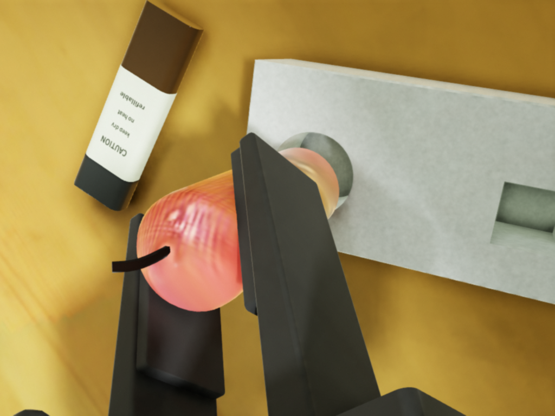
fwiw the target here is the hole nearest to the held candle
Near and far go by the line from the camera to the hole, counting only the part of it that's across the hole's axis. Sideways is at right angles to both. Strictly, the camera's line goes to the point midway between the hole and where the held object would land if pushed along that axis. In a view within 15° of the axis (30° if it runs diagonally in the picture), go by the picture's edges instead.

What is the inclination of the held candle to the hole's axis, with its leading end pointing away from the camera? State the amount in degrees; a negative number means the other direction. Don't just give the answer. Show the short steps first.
If it were straight, the held candle would be seen about 22° from end-on
It's seen about 22° from end-on
Its back end leans 22 - 22 = 0°
Answer: 0

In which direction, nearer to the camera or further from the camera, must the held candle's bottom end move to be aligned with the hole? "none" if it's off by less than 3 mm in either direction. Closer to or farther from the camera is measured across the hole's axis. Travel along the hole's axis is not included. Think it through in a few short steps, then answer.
Leading end at [299, 188], hole at [311, 174]
Gap along the axis ≈ 6.1 mm
Pushed straight in, it lands at [305, 185]
Its miss has a component of 10.8 px further from the camera
Scale that way ≈ 2.95 px/mm
Offset = 10.8 / 2.95 = 3.7 mm
Answer: nearer

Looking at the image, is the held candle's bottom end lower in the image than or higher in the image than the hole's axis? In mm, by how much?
lower, 1.9 mm

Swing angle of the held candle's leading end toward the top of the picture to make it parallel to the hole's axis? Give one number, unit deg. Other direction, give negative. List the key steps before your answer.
Leading end at [299, 188]
50 mm back along its center line: [230, 227]
If it were straight, that would be at [233, 230]
The difference has a component of 4.1 px toward the top of the picture
At about 4.22 px/mm, that's 4.1 / 4.22 = 1.0 mm
Its back end leans asin(1.0 / 50) = 1° that way, so its leading end points toward the bottom of the picture
Answer: 1

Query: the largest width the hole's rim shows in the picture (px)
85 px

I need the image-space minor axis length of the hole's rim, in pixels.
80 px

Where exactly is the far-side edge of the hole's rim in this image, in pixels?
[277, 194]

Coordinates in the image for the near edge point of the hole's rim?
[346, 152]

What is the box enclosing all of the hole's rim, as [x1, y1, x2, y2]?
[271, 132, 353, 215]

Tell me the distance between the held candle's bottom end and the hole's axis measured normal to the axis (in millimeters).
4.1 mm
